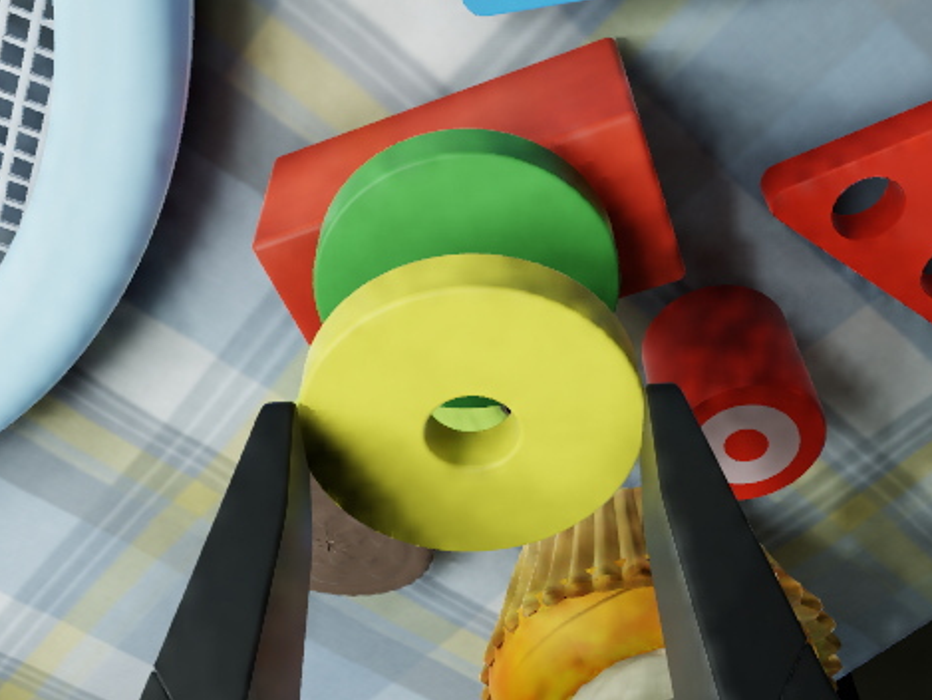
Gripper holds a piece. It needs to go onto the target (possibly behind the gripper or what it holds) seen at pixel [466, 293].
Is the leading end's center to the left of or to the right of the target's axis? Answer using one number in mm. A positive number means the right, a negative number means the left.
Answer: 0.3
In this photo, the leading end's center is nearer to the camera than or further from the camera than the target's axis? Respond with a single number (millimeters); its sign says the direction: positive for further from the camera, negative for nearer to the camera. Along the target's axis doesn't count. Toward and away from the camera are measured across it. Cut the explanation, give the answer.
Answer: 3.2
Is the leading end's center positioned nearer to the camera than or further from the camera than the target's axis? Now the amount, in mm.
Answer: 3.2 mm further
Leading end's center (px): (471, 394)
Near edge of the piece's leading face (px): (468, 251)
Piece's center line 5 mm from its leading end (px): (472, 419)
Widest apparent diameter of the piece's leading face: 335 px
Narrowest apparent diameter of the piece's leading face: 261 px
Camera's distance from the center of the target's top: 15.6 cm
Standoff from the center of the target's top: 19.0 mm
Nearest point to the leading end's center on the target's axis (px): (468, 376)
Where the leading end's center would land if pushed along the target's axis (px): (469, 311)
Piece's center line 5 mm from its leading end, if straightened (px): (471, 419)
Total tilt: 0.4 deg
